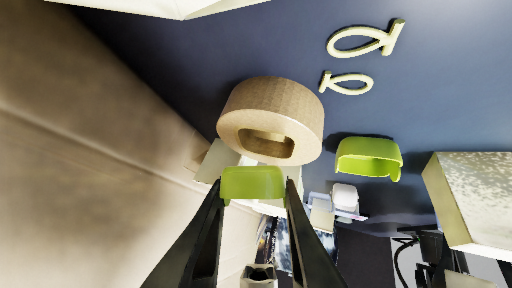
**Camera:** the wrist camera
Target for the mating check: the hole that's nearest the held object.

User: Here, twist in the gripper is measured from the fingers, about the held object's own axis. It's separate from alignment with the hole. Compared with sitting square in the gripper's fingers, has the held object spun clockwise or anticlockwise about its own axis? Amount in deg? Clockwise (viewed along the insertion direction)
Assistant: 7° anticlockwise
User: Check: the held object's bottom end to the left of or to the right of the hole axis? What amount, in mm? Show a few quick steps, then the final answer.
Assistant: Leading end at (253, 165), hole at (265, 145)
Gap along the axis ≈ 21.8 mm
Pushed straight in, it lands at (260, 141)
Its miss has a component of 5.4 px to the left
Scale that way ≈ 1.17 px/mm
Offset = 5.4 / 1.17 = 4.6 mm
Answer: 4.6 mm left
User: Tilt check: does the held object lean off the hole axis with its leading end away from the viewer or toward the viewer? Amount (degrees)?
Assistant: 17° toward
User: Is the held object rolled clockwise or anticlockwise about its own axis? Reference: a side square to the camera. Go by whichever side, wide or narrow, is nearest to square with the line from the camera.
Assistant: Anticlockwise
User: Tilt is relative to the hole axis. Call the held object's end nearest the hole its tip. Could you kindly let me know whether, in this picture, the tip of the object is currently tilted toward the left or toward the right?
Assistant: The tip is tilted toward the left.
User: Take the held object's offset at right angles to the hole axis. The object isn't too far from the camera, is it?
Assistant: No, it isn't.
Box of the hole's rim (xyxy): [238, 128, 294, 158]
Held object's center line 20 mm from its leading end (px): (254, 192)
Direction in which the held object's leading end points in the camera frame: [-0.02, -0.98, 0.17]
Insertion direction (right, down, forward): [0.26, -0.86, 0.44]
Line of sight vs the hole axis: 63°
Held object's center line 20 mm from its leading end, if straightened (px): (246, 191)
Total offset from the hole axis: 5.9 mm
